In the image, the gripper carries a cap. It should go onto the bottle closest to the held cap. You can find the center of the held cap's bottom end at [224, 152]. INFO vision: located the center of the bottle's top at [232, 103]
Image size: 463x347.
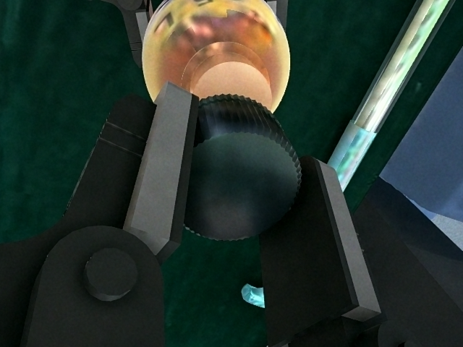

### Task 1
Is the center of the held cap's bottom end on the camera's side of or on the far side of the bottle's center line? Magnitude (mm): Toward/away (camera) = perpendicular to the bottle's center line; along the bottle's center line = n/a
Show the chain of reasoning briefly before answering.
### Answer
Leading end at [224, 152], bottle at [232, 103]
Gap along the axis ≈ 25.4 mm
Pushed straight on, it lands at [215, 118]
Its miss has a component of 8.0 px away from the camera
Scale that way ≈ 3.14 px/mm
Offset = 8.0 / 3.14 = 2.5 mm
Answer: 2.5 mm to the far side

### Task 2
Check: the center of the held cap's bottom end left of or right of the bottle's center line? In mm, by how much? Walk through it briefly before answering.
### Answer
Leading end at [224, 152], bottle at [232, 103]
Gap along the axis ≈ 25.4 mm
Pushed straight on, it lands at [215, 118]
Its miss has a component of 20.4 px left
Scale that way ≈ 3.28 px/mm
Offset = 20.4 / 3.28 = 6.2 mm
Answer: 6.2 mm left
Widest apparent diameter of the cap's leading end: 123 px
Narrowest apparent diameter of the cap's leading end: 107 px
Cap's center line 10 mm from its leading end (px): [230, 173]
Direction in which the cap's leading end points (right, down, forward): [-0.14, -0.51, 0.85]
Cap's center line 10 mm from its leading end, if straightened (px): [229, 171]
